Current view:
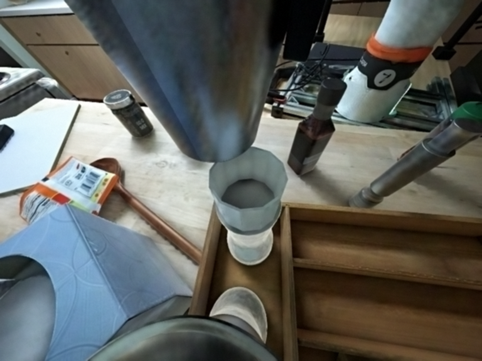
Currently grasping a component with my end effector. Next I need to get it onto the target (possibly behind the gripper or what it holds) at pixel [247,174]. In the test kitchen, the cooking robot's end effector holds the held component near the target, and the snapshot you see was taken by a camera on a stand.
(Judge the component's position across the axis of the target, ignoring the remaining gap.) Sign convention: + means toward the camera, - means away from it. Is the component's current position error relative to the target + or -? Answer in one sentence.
The error is -.

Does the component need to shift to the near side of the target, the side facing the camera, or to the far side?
near

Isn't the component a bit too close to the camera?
No

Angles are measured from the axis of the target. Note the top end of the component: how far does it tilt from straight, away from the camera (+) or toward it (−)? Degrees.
-3°

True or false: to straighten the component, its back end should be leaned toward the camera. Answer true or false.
false

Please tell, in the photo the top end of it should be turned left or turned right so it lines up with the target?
left

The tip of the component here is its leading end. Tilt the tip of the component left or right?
Right

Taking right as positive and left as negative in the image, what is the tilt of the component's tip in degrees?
-3°

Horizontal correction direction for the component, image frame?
right

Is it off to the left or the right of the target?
left

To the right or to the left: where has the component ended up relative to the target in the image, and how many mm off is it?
To the left, 13 mm
